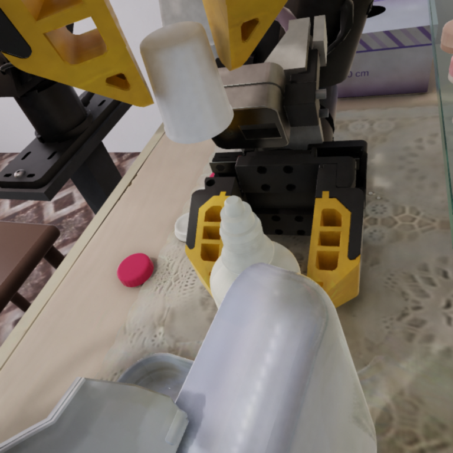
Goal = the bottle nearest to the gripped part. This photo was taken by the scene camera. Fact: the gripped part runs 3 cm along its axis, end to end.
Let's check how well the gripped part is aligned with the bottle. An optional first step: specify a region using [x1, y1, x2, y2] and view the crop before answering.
[100, 10, 340, 250]
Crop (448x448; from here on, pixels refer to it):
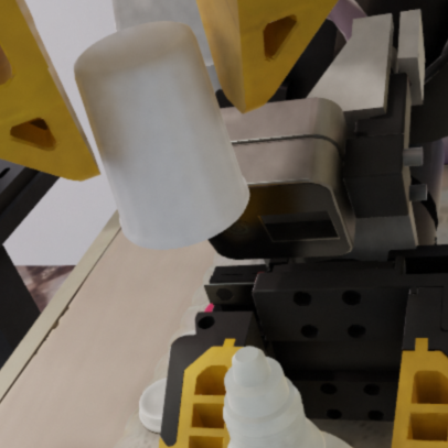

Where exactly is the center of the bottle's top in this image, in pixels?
(246, 354)

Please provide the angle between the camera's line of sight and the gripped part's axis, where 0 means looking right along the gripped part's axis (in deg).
61.1°

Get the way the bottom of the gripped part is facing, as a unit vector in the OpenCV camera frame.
[0.23, 0.67, 0.70]

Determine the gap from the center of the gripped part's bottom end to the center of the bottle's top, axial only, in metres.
0.031 m

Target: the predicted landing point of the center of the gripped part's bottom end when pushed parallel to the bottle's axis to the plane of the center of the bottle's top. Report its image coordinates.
(225, 333)

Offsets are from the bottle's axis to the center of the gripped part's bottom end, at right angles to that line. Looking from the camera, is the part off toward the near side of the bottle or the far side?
Far side

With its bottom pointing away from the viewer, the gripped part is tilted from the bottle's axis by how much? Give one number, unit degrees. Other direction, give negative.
+1.0
